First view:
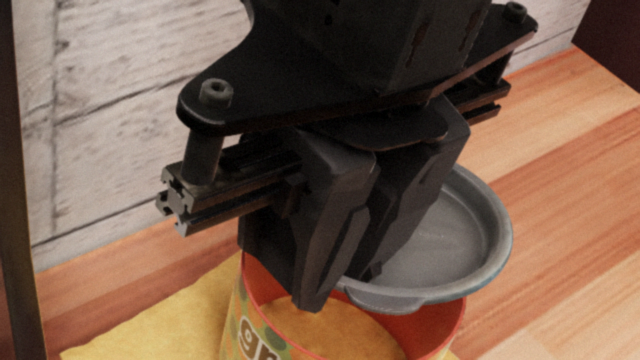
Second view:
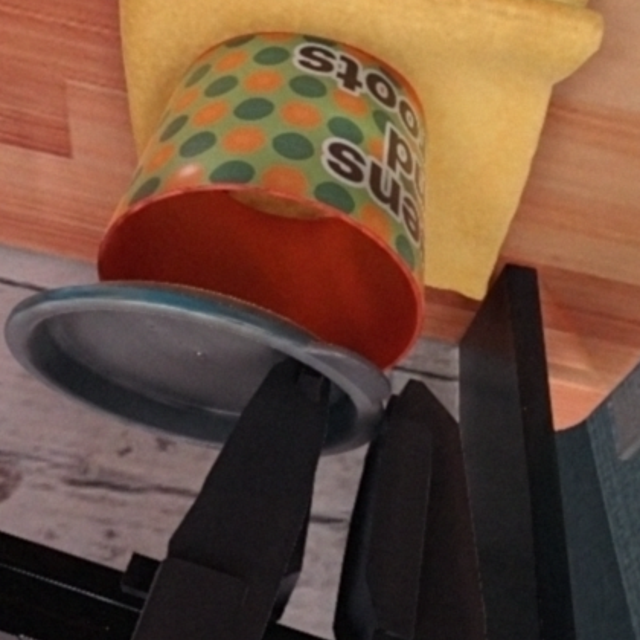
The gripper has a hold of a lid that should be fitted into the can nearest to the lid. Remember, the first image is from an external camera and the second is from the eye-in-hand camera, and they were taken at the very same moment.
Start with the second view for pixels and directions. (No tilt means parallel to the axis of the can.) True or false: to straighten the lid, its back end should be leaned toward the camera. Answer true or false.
true
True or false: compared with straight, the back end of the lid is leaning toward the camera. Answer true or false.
false
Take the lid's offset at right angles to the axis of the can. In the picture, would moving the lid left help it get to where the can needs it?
No
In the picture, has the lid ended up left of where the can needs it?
Yes
